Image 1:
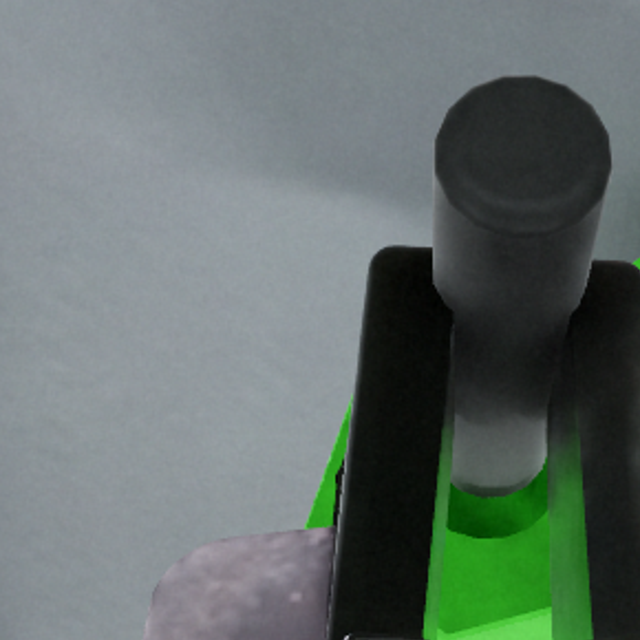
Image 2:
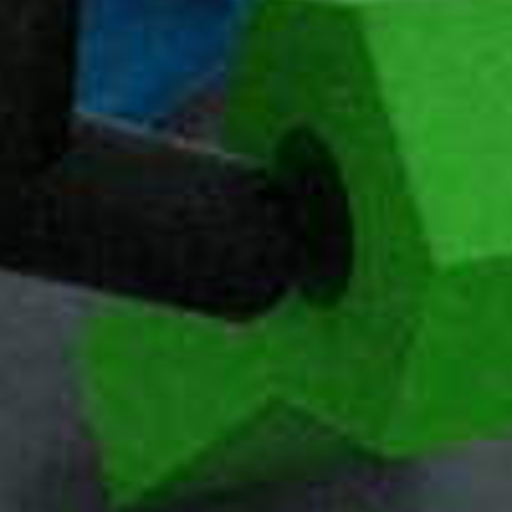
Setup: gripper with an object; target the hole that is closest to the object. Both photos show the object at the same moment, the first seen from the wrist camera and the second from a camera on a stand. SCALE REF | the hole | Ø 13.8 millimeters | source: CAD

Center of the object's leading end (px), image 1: (489, 446)
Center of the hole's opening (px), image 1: (486, 484)
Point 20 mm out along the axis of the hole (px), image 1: (498, 347)
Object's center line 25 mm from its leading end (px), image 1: (499, 364)
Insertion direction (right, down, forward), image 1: [-0.11, 0.76, 0.65]
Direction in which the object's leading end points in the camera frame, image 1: [-0.10, 0.41, 0.90]
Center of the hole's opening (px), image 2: (310, 217)
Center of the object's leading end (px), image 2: (267, 249)
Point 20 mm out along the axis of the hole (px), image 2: (58, 261)
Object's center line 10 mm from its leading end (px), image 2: (158, 221)
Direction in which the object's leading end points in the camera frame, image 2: [0.77, 0.13, 0.62]
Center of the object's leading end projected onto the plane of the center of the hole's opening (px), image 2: (307, 242)
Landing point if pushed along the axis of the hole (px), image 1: (487, 467)

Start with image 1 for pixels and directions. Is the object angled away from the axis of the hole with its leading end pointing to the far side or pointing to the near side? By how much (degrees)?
Far side, 25°

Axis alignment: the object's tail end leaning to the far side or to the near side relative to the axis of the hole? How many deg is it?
Near side, 25°

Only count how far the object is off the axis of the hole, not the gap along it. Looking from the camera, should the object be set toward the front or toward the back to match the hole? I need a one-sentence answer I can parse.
It should be set toward the front.

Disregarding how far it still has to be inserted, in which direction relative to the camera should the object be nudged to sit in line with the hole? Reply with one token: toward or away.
toward

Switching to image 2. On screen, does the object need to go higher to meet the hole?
Yes

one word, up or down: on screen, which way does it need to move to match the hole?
up
